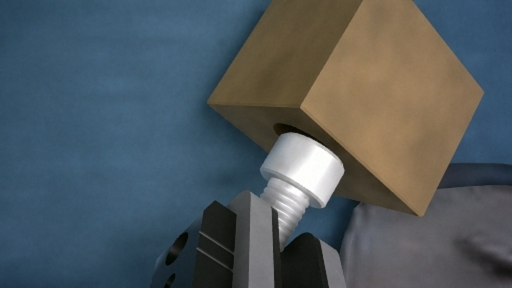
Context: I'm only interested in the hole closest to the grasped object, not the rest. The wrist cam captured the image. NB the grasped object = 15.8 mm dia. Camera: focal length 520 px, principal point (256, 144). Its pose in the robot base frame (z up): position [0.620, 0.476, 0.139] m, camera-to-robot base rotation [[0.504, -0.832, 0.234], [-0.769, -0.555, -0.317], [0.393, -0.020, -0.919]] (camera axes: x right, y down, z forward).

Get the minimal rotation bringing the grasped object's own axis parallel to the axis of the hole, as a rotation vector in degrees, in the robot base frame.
[0, 1, 0]
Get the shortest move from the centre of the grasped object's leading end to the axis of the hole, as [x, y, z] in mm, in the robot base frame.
[0.0, -1.2, -9.2]
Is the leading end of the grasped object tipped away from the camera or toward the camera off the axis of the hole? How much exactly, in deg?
0°
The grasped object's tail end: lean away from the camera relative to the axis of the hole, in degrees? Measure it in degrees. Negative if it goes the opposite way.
0
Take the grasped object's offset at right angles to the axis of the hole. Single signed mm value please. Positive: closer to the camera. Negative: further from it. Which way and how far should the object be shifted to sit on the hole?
-8.9
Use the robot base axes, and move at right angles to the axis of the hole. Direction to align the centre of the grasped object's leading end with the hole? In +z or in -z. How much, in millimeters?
-z, 9.2 mm
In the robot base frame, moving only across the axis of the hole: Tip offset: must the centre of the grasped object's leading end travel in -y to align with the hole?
yes
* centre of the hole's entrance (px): (303, 143)
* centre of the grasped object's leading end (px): (313, 150)
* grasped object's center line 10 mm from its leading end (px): (290, 189)
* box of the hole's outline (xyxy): [272, 123, 335, 162]
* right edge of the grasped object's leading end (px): (345, 169)
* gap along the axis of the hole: 2.9 mm
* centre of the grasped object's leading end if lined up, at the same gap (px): (297, 153)
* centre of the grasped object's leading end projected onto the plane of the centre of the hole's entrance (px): (320, 139)
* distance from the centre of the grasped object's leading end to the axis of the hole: 9.3 mm
